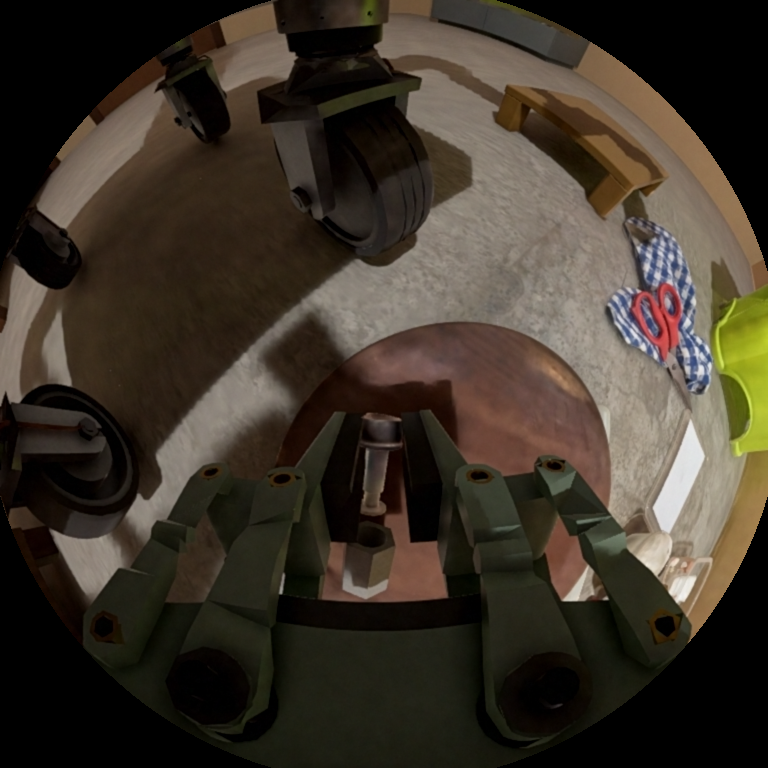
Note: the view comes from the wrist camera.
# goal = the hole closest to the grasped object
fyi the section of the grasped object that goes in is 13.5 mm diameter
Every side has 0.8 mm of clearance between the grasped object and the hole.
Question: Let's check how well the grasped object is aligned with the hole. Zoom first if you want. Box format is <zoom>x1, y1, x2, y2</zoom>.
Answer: <zoom>280, 370, 490, 580</zoom>
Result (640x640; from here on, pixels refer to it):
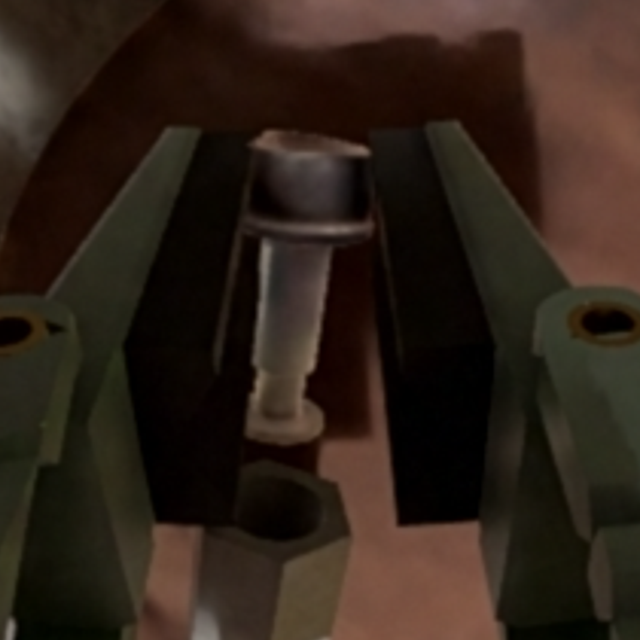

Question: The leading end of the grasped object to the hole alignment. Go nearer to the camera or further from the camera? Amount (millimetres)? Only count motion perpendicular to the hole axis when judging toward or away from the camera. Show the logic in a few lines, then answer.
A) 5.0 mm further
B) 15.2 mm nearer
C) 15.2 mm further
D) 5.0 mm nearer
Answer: Leading end at (275,424), hole at (274,507)
Gap along the axis ≈ 11.9 mm
Pushed straight in, it lands at (267,485)
Its miss has a component of 20.6 px further from the camera
Scale that way ≈ 4.1 px/mm
Offset = 20.6 / 4.1 = 5.0 mm
Answer: D

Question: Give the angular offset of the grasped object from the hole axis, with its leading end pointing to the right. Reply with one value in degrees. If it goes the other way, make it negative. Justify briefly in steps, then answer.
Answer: Leading end at (275,424)
30 mm back along its center line: (298,231)
If it were straight, that would be at (301,239)
The difference has a component of 4.1 px to the left
At about 7.5 px/mm, that's 4.1 / 7.5 = 0.5 mm
Its back end leans asin(0.5 / 30) = 1° that way, so its leading end points to the right
Answer: 1

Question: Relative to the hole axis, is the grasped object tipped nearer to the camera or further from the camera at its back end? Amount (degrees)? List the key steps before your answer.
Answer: Leading end at (275,424)
30 mm back along its center line: (298,231)
If it were straight, that would be at (301,239)
The difference has a component of 8.9 px further from the camera
At about 2.77 px/mm, that's 8.9 / 2.77 = 3.2 mm
Its back end leans asin(3.2 / 30) = 6° that way, so its leading end points nearer to the camera
Answer: 6° further

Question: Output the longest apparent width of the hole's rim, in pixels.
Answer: 104

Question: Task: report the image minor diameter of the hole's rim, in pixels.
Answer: 64

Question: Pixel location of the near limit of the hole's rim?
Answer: (269,540)

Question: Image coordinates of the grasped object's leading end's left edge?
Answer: (229,418)

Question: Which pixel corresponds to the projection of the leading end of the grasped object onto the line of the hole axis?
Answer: (283,445)
